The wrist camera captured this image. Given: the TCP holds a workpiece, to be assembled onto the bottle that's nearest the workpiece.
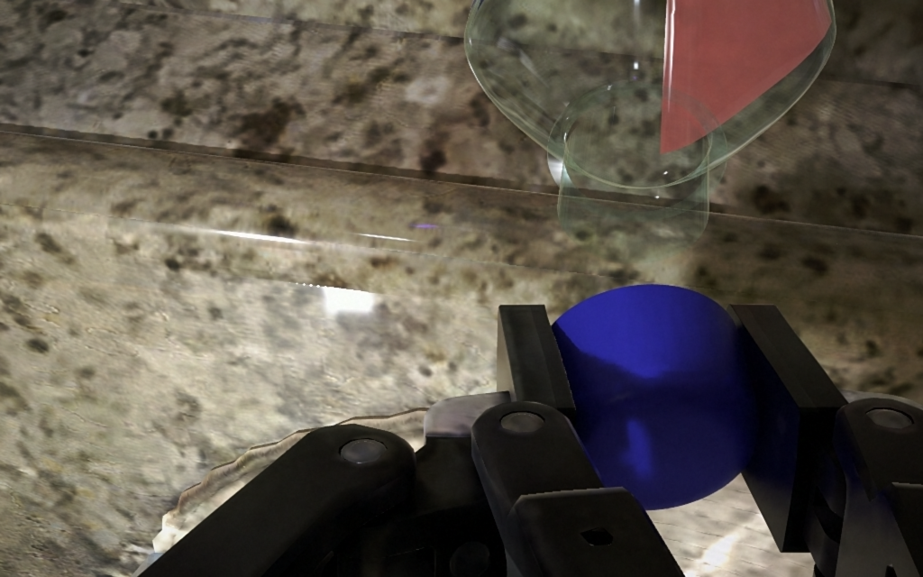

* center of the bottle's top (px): [632, 212]
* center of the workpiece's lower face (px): [636, 355]
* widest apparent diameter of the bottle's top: 153 px
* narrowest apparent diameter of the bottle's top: 108 px
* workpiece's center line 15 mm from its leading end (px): [651, 432]
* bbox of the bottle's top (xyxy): [556, 155, 709, 264]
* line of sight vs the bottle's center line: 44°

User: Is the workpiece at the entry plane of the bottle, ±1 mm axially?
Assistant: no
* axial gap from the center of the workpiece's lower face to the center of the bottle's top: 28.2 mm
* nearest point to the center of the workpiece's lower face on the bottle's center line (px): [623, 341]
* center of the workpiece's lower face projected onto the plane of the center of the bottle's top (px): [644, 226]
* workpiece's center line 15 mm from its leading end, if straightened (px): [632, 436]

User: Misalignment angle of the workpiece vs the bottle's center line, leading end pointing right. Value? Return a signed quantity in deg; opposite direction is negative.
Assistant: -10

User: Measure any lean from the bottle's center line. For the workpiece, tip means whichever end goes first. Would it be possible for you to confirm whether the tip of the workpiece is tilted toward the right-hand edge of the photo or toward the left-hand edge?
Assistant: It is tilted toward the left-hand edge.

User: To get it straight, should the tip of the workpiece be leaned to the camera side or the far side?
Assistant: Lean it 4° to the camera side.

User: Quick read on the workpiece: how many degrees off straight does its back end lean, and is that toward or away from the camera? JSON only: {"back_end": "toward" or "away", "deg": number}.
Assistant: {"back_end": "toward", "deg": 4}

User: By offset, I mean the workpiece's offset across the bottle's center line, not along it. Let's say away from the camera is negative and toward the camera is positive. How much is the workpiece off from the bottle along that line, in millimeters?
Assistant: -3.2 mm

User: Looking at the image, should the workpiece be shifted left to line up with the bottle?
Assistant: Yes

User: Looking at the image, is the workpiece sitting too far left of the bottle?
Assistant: No
